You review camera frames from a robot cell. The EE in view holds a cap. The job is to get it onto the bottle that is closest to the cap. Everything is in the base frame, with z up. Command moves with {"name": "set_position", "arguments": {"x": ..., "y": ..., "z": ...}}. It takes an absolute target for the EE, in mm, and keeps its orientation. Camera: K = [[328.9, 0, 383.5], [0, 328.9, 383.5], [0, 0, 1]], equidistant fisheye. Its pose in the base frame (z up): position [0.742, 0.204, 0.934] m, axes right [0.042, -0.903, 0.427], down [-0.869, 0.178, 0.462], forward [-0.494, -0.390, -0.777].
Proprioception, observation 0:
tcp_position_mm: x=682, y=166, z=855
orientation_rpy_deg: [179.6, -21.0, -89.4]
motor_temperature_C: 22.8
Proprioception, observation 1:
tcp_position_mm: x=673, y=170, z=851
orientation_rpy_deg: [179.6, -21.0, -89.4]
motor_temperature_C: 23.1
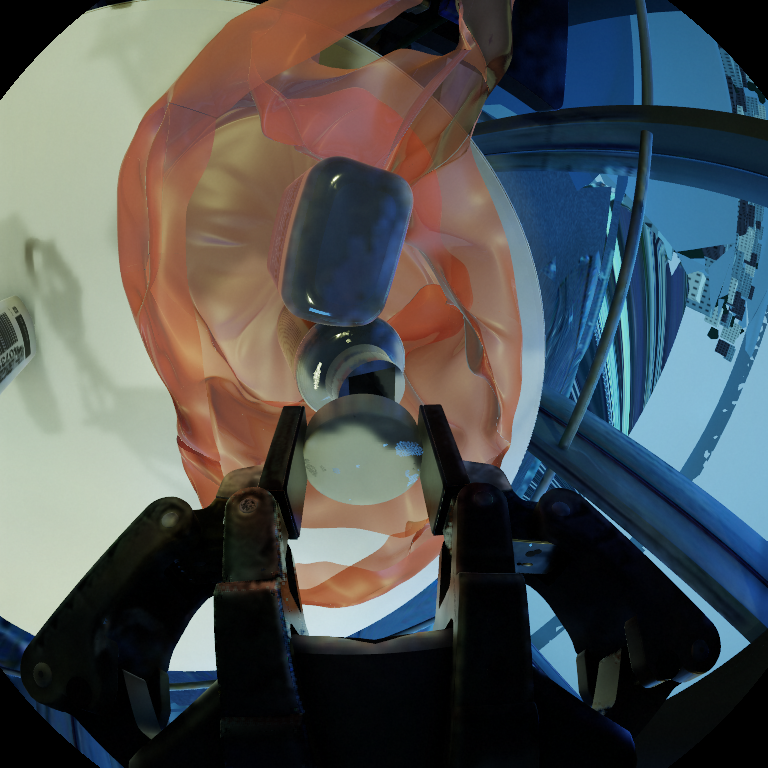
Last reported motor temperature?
23.1 C

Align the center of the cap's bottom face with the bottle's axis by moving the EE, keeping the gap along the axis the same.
{"name": "set_position", "arguments": {"x": 673, "y": 154, "z": 851}}

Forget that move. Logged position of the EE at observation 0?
x=682, y=166, z=855
